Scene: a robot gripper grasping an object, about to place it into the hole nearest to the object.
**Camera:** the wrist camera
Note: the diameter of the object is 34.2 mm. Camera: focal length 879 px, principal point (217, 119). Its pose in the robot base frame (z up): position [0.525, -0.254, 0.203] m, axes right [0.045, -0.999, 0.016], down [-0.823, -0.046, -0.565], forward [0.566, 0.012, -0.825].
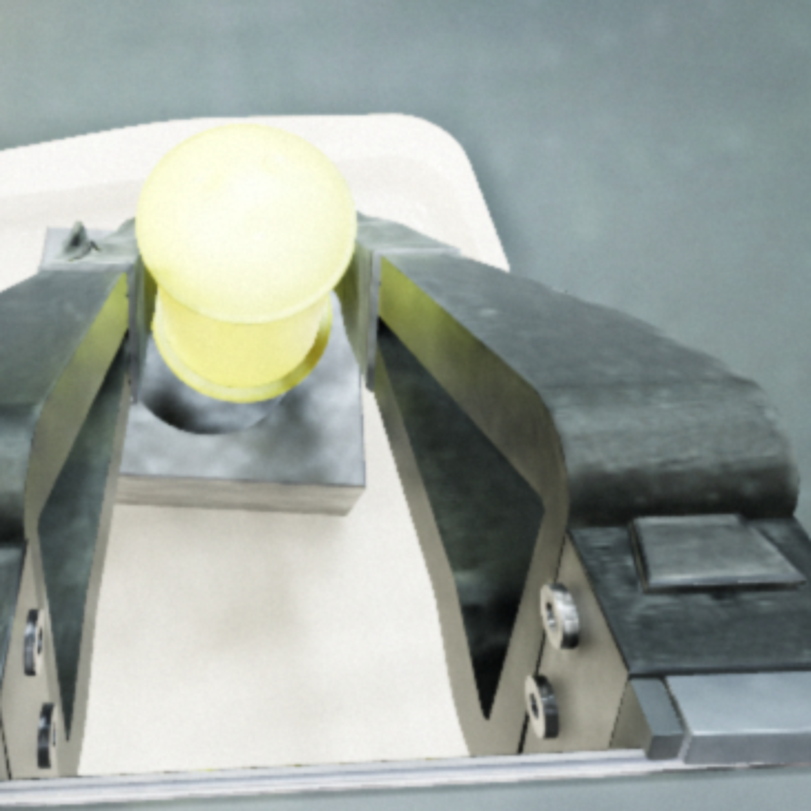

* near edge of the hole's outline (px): (203, 435)
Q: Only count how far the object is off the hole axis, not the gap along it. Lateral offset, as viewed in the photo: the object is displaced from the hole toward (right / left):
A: Right
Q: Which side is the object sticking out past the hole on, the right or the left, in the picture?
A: right
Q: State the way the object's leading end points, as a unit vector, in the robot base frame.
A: [0.04, -0.02, -1.00]
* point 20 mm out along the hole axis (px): (211, 307)
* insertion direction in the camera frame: [-0.02, 0.57, 0.82]
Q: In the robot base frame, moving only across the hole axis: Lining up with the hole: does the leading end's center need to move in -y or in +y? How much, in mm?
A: +y, 5.7 mm
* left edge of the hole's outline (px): (123, 339)
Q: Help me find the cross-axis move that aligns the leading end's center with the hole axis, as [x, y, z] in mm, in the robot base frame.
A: [-1.8, 5.7, 0.0]
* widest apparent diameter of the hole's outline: 174 px
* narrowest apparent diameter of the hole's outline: 168 px
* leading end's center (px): (241, 311)
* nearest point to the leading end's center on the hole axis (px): (211, 319)
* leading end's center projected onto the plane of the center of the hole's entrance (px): (238, 338)
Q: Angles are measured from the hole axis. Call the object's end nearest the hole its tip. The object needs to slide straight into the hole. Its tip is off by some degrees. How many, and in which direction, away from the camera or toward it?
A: 2 degrees, away from the camera.
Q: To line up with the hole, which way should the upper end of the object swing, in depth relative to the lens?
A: Away from the lens
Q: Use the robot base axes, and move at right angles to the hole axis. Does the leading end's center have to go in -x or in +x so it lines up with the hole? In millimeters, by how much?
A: -x, 1.8 mm
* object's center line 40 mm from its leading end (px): (246, 219)
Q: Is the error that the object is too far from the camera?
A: Yes
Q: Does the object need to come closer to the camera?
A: Yes.
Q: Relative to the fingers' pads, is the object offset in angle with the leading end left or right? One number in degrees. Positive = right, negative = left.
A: 1
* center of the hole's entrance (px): (210, 346)
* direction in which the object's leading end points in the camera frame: [0.00, 0.53, 0.85]
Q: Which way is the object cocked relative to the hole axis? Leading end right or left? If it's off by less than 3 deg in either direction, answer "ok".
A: ok
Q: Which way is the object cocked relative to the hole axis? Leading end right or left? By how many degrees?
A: right, 1 deg
